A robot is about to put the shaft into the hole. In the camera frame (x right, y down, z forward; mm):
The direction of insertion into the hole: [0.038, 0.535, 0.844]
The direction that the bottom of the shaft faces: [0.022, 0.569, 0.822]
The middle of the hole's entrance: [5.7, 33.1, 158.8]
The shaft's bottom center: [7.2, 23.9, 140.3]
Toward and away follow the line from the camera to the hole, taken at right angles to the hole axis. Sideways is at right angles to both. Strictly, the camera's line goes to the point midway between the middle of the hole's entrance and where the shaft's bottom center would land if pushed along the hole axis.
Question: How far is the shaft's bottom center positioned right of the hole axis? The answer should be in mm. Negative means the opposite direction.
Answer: 2.3
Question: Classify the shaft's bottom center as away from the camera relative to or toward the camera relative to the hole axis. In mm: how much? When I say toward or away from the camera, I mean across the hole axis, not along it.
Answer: Toward, 2.1 mm
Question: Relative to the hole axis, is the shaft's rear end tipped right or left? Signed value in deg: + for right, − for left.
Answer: 1
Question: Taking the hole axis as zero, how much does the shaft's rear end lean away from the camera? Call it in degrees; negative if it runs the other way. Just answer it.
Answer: 2
